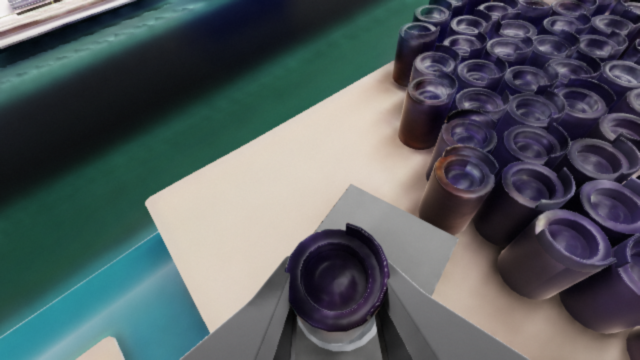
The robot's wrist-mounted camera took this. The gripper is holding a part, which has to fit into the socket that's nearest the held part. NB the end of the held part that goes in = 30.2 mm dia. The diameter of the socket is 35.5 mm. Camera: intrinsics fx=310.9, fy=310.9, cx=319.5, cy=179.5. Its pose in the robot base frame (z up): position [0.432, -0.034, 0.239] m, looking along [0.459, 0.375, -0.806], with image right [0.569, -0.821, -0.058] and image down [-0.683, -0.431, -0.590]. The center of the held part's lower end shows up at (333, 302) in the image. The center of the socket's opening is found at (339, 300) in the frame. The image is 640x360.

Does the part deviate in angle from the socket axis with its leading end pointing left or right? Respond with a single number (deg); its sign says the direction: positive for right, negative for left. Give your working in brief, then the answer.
Leading end at (333, 302)
30 mm back along its center line: (334, 285)
If it were straight, that would be at (331, 278)
The difference has a component of 2.5 px right
At about 2.99 px/mm, that's 2.5 / 2.99 = 0.8 mm
Its upper end leans asin(0.8 / 30) = 2° that way, so its leading end points left
So: -2

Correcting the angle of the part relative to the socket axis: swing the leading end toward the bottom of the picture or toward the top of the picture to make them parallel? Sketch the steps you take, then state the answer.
Leading end at (333, 302)
30 mm back along its center line: (334, 285)
If it were straight, that would be at (331, 278)
The difference has a component of 7.2 px toward the bottom of the picture
At about 2.99 px/mm, that's 7.2 / 2.99 = 2.4 mm
Its upper end leans asin(2.4 / 30) = 5° that way, so its leading end points toward the top of the picture
So: down

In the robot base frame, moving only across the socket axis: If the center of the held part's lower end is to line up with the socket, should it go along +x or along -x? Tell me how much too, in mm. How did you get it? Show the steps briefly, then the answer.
Move right ≈ 2.2 mm, along [0.57, -0.82, 0.00]
Move toward the bottom of the picture ≈ -3.5 mm, along [-0.82, -0.57, 0.00]
x: 2.2 × 0.57 + -3.5 × -0.82 = 4.1 mm
So: +x, 4.1 mm

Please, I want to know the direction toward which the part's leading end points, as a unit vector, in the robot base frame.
[0.05, 0.07, -1.00]

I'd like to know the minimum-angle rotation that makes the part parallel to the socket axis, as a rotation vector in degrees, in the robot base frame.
[-4, 3, 0]

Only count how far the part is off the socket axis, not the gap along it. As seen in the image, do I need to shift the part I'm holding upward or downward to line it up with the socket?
upward

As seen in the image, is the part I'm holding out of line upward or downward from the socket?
downward

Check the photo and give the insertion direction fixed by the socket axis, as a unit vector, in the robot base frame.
[0.00, 0.00, -1.00]
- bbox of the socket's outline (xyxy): [299, 262, 379, 345]
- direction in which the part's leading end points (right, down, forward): [0.03, 0.52, 0.85]

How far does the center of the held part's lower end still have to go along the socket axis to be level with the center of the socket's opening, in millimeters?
Can't tell exactly when looking along the axis: roughly 3 to 19 mm. A side view would settle it.
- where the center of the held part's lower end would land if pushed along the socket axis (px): (334, 308)
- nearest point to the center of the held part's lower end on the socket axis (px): (338, 294)
